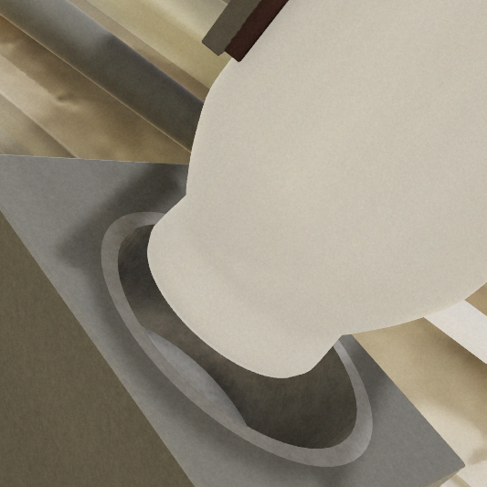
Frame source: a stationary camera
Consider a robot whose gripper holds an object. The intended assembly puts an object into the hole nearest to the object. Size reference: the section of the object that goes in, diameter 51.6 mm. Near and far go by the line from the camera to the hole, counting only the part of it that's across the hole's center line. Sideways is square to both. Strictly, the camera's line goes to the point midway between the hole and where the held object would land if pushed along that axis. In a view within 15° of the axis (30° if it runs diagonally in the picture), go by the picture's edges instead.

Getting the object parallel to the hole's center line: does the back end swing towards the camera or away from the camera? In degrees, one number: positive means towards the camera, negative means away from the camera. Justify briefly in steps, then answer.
If it were straight, the object would be seen about 64° from end-on
It's seen about 63° from end-on
Its back end leans 64 - 63 = 1° towards the camera, so its leading end points away from the camera
Answer: -1

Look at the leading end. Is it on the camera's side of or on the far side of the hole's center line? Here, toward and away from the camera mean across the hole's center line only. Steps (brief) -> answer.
Leading end at (228, 298), hole at (239, 326)
Gap along the axis ≈ 6.5 mm
Pushed straight in, it lands at (206, 322)
Its miss has a component of 18.9 px towards the camera
Scale that way ≈ 2.49 px/mm
Offset = 18.9 / 2.49 = 7.6 mm
Answer: camera's side

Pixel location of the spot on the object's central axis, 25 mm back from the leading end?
(321, 201)

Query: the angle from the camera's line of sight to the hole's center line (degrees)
63

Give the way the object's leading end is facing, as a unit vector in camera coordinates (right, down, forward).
[-0.51, 0.69, 0.52]

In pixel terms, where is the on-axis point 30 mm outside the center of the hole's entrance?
(346, 214)
